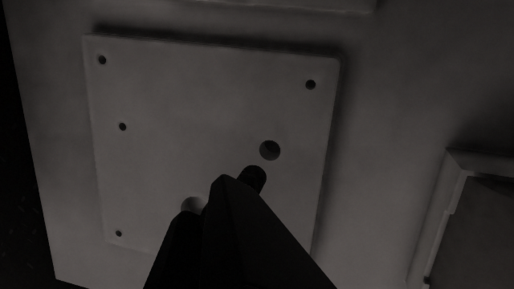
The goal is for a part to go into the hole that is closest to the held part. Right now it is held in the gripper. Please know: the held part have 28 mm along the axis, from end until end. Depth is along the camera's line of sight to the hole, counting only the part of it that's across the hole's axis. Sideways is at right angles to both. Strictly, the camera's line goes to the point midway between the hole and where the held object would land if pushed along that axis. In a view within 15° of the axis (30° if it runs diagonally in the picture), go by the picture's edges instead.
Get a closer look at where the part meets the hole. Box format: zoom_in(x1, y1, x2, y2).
zoom_in(200, 80, 310, 190)
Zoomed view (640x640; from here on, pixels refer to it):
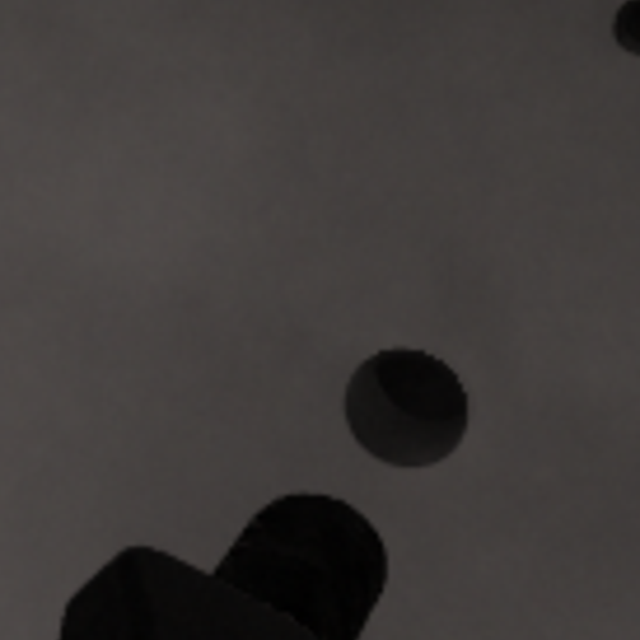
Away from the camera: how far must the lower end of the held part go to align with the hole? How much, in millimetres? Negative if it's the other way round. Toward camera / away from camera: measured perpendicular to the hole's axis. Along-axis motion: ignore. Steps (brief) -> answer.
Leading end at (315, 557), hole at (405, 408)
Gap along the axis ≈ 32.9 mm
Pushed straight in, it lands at (437, 360)
Its miss has a component of 57.2 px toward the camera
Scale that way ≈ 12.91 px/mm
Offset = 57.2 / 12.91 = 4.4 mm
=> +4.4
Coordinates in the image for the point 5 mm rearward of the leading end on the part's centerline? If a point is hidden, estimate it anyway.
(291, 597)
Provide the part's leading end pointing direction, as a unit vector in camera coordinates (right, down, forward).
[0.25, -0.33, 0.91]
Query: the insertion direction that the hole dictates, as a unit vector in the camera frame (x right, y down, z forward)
[0.25, -0.34, 0.91]
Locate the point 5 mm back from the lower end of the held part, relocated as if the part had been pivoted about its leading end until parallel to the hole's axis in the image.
(290, 598)
